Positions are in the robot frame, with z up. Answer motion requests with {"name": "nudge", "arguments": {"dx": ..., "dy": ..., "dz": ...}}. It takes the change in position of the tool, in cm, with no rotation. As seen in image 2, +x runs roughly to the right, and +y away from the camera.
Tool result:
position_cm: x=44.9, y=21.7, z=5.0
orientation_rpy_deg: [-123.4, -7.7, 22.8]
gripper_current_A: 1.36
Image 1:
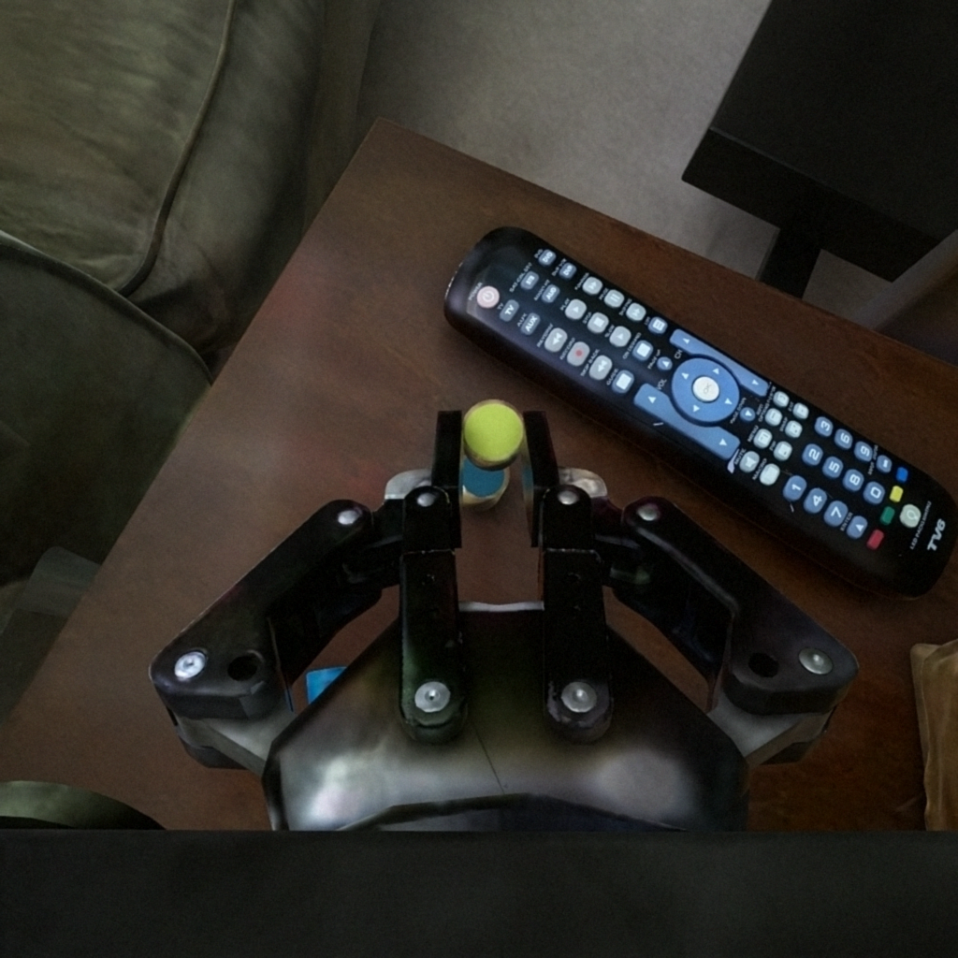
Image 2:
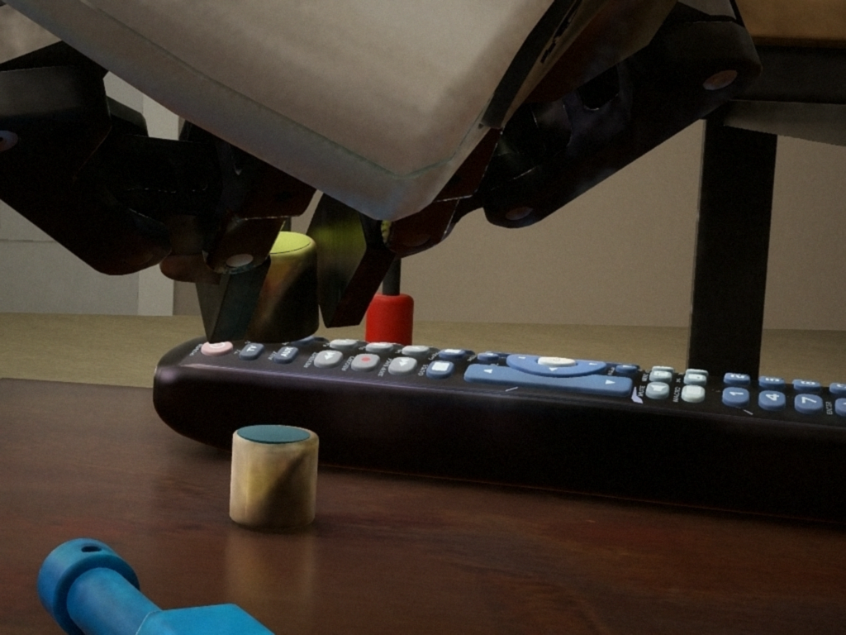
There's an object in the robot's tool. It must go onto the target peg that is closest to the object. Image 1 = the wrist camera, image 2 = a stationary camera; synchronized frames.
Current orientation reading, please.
[-123.4, -7.7, 22.8]
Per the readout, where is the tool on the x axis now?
44.9 cm
